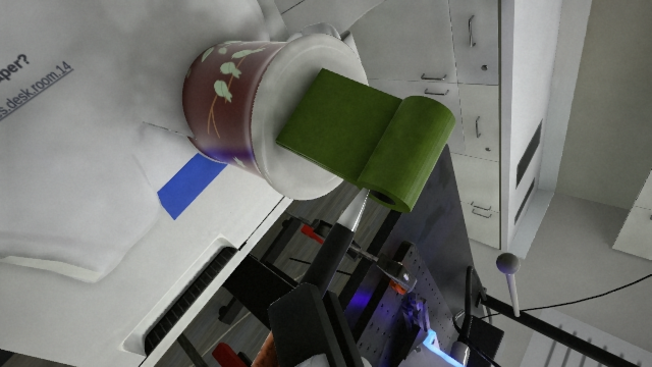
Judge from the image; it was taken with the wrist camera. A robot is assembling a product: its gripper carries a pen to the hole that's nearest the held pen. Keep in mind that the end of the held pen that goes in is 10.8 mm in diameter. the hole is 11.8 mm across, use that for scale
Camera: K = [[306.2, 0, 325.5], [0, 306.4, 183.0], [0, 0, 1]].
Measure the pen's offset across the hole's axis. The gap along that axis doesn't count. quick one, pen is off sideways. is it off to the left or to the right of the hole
to the left

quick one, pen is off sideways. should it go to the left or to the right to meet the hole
to the right

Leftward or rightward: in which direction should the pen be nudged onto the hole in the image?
Rightward

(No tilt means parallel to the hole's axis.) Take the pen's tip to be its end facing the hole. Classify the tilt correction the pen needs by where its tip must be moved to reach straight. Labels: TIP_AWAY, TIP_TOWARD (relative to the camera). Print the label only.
TIP_AWAY

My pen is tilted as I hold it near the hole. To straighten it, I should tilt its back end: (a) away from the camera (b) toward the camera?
b

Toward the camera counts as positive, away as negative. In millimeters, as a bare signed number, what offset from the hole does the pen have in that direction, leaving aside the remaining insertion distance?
6

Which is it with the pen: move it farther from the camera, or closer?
Move it farther from the camera, 6 mm.

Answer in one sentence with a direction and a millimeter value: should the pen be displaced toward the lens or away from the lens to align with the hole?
It should be displaced 6 mm away from the lens.
